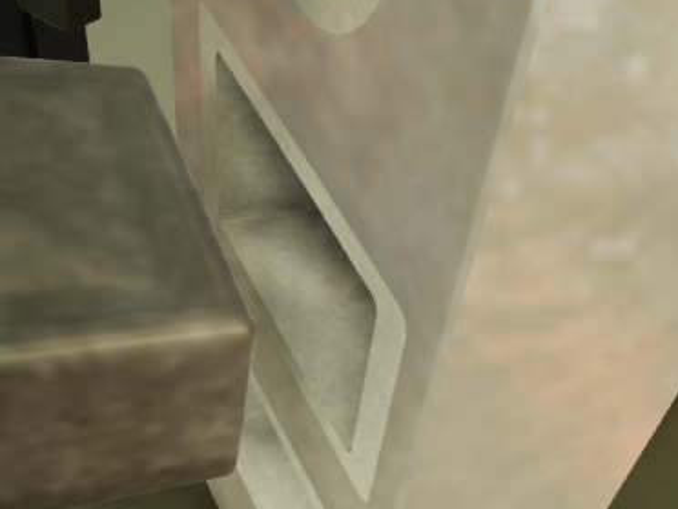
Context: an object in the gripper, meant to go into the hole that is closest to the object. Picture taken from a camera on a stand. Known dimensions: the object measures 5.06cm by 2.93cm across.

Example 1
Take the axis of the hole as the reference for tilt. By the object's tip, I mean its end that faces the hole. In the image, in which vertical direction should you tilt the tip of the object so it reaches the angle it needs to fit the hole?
Up
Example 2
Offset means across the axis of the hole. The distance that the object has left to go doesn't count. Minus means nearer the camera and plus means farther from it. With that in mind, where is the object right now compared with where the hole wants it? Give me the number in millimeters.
+2.1 mm
